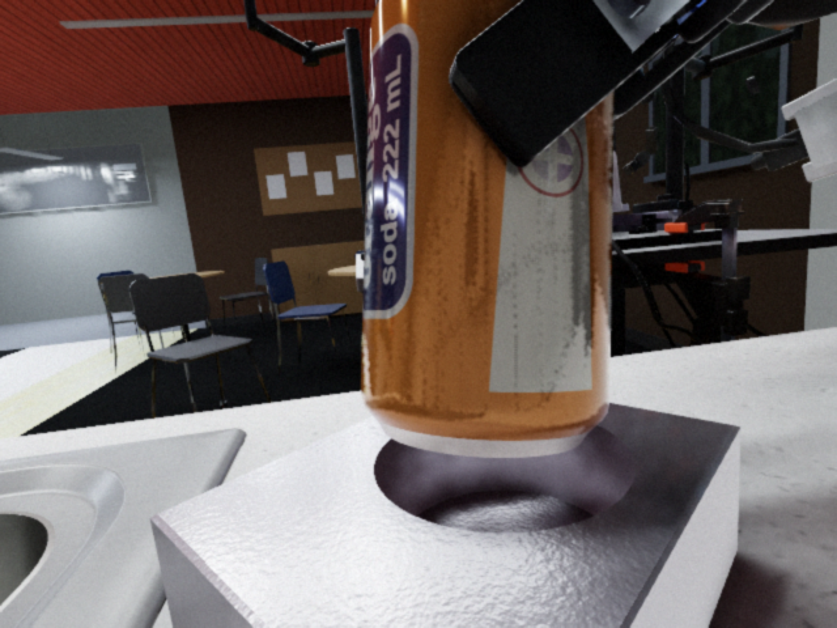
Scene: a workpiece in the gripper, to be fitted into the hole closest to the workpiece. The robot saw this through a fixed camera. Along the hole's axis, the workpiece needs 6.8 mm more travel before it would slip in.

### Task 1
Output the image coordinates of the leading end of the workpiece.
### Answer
(480, 432)
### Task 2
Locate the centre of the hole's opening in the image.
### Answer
(498, 453)
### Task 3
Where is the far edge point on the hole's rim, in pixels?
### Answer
(493, 406)
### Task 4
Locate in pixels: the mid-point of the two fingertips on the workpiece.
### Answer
(434, 185)
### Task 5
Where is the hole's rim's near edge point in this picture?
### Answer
(506, 533)
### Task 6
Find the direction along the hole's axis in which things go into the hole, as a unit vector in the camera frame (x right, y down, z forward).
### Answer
[0.09, 0.98, 0.17]
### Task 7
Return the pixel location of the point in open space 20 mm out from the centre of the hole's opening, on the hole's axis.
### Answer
(493, 375)
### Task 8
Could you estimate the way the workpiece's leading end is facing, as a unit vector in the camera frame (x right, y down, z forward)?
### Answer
[-0.02, 1.00, -0.02]
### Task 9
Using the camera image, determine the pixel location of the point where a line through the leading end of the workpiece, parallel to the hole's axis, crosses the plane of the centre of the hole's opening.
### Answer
(482, 458)
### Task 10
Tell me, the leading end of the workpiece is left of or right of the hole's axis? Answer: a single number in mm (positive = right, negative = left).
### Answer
-4
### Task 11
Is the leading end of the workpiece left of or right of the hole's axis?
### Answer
Left
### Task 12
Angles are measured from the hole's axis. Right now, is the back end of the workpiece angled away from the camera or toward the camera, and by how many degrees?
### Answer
Away from the camera, 12 degrees
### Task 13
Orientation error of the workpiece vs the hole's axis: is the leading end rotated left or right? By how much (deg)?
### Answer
Left, 5°
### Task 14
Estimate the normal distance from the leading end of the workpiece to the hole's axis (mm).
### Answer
4 mm
